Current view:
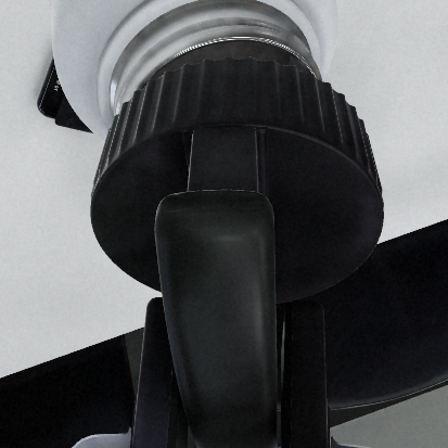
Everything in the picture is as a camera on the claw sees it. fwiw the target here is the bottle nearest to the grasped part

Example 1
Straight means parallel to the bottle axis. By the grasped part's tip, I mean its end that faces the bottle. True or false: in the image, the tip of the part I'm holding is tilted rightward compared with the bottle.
True
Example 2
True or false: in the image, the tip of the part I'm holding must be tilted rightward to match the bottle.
False
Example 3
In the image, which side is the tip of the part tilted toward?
Right
